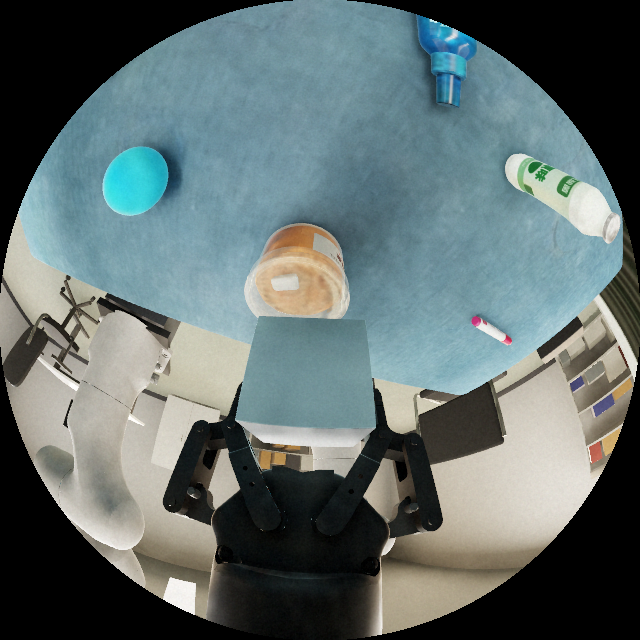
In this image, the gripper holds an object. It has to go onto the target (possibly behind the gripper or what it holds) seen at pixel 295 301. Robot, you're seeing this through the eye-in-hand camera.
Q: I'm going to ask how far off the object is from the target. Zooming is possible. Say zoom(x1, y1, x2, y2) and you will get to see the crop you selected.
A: zoom(170, 210, 440, 480)
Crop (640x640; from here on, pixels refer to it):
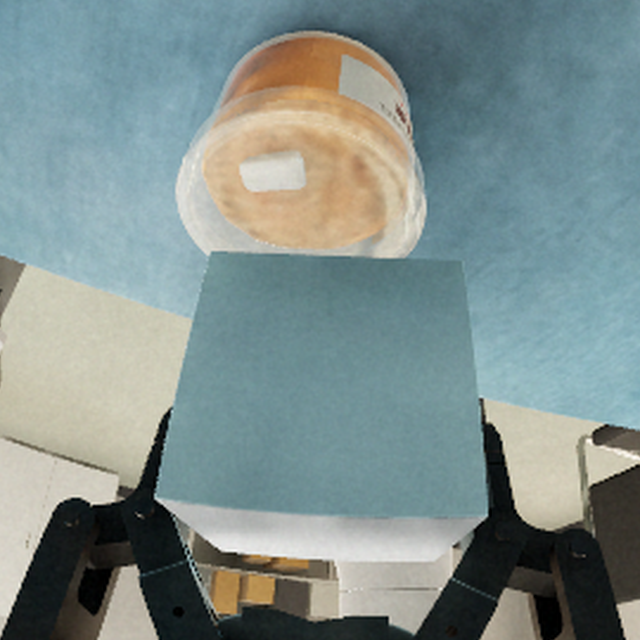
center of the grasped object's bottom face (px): (336, 325)
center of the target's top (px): (298, 216)
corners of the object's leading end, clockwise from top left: (210, 249), (463, 259), (428, 378), (245, 370)
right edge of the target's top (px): (424, 230)
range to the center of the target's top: 17.7 cm
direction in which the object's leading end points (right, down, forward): [0.03, -0.76, 0.65]
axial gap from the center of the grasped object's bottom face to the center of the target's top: 31.4 mm
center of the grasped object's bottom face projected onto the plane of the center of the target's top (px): (340, 252)
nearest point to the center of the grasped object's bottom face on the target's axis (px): (287, 290)

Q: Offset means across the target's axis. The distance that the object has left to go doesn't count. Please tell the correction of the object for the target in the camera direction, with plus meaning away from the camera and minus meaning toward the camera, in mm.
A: -15.8 mm

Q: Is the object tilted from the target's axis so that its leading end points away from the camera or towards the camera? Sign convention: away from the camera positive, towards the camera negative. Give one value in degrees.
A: -1

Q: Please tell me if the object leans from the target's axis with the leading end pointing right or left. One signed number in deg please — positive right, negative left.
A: 0

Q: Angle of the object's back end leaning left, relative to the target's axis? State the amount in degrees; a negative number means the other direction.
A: 0
